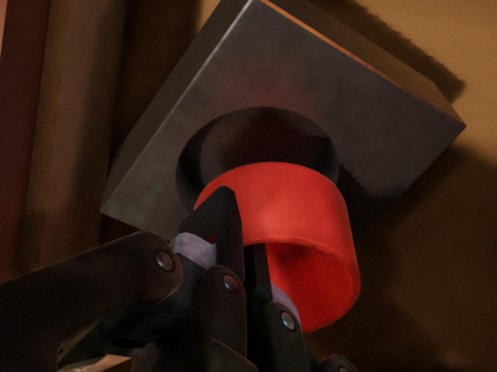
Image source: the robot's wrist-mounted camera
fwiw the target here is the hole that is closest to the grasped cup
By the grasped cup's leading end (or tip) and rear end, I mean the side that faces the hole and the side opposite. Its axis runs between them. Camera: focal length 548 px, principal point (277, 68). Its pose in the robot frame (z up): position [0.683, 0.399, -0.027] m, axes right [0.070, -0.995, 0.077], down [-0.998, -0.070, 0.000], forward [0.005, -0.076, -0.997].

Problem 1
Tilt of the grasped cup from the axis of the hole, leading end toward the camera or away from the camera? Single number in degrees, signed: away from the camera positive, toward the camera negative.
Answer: -8

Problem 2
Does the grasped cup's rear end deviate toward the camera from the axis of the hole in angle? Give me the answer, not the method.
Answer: No

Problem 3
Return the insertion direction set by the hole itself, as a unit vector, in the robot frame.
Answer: [0.45, 0.07, -0.89]
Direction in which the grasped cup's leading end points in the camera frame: [-0.03, -0.59, 0.81]
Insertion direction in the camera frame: [-0.11, -0.45, 0.88]
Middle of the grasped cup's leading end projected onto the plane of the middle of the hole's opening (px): (267, 192)
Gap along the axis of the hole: 9.2 mm
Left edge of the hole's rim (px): (176, 188)
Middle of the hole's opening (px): (258, 176)
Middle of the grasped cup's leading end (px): (270, 210)
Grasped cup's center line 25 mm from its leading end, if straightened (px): (278, 266)

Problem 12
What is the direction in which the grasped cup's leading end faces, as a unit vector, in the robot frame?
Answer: [0.59, 0.01, -0.81]

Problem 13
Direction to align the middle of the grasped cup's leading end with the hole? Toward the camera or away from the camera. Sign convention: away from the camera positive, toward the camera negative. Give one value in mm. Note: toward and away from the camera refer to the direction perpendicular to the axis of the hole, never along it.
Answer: -7.6

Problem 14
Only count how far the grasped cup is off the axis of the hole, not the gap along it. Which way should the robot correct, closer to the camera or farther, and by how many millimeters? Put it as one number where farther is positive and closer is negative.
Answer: -7.6 mm

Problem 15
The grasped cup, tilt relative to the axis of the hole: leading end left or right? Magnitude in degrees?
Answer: Right, 5°

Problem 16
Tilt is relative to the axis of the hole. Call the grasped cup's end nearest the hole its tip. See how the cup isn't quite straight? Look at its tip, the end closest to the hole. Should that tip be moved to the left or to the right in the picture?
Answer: Left
